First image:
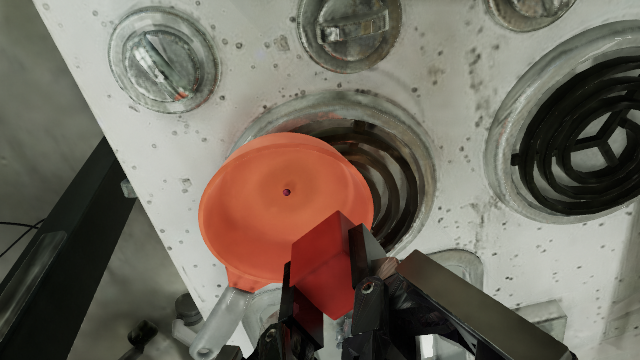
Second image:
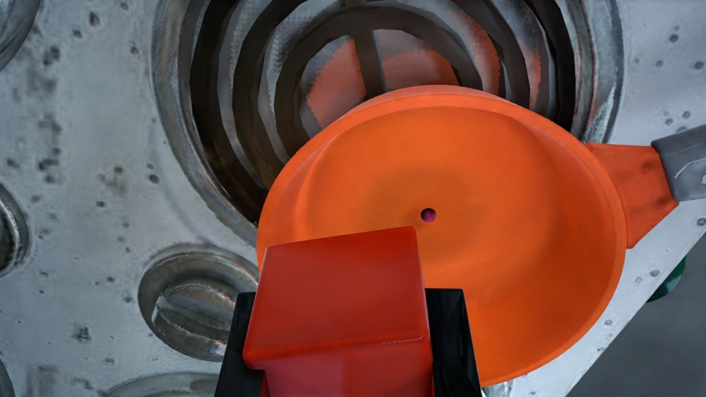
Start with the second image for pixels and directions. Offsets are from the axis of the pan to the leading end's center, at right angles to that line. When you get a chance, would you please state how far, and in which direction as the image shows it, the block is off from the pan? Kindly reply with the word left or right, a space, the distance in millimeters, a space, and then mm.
left 18.9 mm

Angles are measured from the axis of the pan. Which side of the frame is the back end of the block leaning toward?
Right

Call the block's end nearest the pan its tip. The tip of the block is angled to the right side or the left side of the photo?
It is angled to the left side.

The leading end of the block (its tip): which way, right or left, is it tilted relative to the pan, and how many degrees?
Left, 3.8°

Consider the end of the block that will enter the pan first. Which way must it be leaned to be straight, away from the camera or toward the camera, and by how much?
Away from the camera, 3.3°

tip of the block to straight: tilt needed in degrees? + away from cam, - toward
+3.3°

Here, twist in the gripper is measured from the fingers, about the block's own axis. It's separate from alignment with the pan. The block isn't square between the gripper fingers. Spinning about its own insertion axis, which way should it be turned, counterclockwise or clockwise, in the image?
clockwise

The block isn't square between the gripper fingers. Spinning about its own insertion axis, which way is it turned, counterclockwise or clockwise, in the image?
counterclockwise

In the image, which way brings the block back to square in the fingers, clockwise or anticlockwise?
clockwise

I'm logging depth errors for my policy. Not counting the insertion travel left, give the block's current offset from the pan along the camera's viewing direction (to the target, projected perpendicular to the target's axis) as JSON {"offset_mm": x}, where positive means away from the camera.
{"offset_mm": -10.4}

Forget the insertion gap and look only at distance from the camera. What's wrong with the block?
Too close to the camera.
